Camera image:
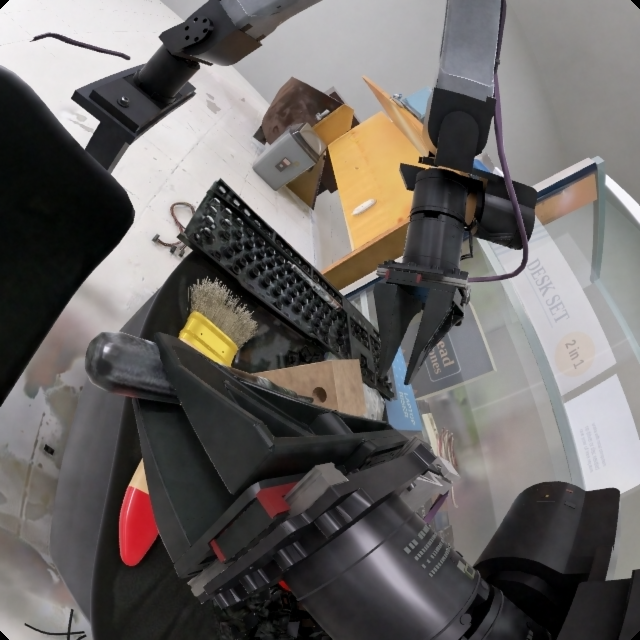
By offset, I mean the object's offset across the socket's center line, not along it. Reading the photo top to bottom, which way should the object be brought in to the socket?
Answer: Toward the top
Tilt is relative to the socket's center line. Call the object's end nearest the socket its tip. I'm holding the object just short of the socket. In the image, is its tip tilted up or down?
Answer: Down
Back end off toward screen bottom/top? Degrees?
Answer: Toward screen top, 10.3°
